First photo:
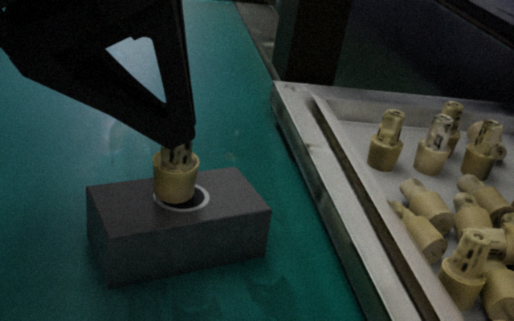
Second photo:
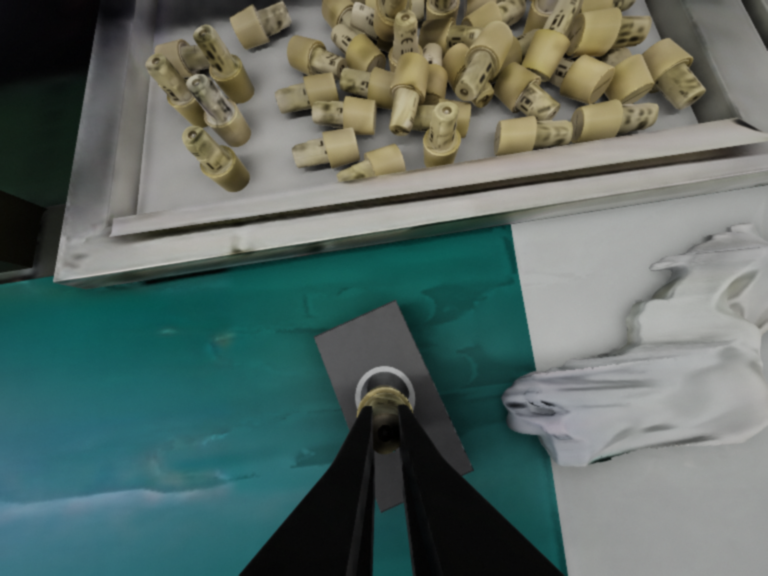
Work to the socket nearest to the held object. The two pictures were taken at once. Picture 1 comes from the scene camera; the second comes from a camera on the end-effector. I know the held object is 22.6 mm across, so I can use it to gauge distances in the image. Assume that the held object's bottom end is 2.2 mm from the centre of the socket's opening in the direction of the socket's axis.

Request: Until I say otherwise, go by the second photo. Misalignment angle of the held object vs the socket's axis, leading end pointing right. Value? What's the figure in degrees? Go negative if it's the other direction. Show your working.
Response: Leading end at [384, 407]
30 mm back along its center line: [385, 424]
If it were straight, that would be at [378, 425]
The difference has a component of 7.4 px right
At about 2.8 px/mm, that's 7.4 / 2.8 = 2.6 mm
Its rear end leans asin(2.6 / 30) = 5° that way, so its leading end points left
Answer: -5
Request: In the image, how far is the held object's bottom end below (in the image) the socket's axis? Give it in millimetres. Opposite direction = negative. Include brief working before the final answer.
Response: Leading end at [384, 407], socket at [384, 397]
Gap along the axis ≈ 2.2 mm
Pushed straight in, it lands at [385, 406]
Its miss has a component of 9.1 px down in the image
Scale that way ≈ 2.27 px/mm
Offset = 9.1 / 2.27 = 4.0 mm
Answer: 4.0
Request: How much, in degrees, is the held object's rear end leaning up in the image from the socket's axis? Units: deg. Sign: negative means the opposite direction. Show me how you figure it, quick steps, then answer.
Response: Leading end at [384, 407]
30 mm back along its center line: [385, 424]
If it were straight, that would be at [378, 425]
The difference has a component of 1.1 px up in the image
At about 3.01 px/mm, that's 1.1 / 3.01 = 0.4 mm
Its rear end leans asin(0.4 / 30) = 1° that way, so its leading end points down in the image
Answer: 1
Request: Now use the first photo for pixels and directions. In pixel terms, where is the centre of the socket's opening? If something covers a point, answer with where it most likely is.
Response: [181, 195]
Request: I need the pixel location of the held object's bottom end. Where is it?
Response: [173, 191]
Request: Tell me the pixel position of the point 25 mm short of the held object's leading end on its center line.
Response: [177, 150]
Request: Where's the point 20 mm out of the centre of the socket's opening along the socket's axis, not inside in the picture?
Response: [184, 161]
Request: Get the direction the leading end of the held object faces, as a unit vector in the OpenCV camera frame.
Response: [-0.14, 0.82, 0.55]
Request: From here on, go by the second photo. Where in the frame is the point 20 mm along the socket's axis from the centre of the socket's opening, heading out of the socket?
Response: [381, 406]
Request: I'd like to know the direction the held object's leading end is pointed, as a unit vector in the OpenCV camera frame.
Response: [-0.01, 0.20, 0.98]
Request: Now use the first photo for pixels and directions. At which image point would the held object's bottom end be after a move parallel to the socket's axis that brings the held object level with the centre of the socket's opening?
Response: [173, 195]
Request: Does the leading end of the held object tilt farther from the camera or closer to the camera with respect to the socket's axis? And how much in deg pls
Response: farther, 5°
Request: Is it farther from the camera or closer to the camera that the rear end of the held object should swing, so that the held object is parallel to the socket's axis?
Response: farther
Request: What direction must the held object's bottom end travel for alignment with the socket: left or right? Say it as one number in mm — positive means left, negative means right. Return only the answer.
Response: -4.0
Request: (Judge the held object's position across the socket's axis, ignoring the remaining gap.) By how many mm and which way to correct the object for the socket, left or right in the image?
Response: 4.0 mm right
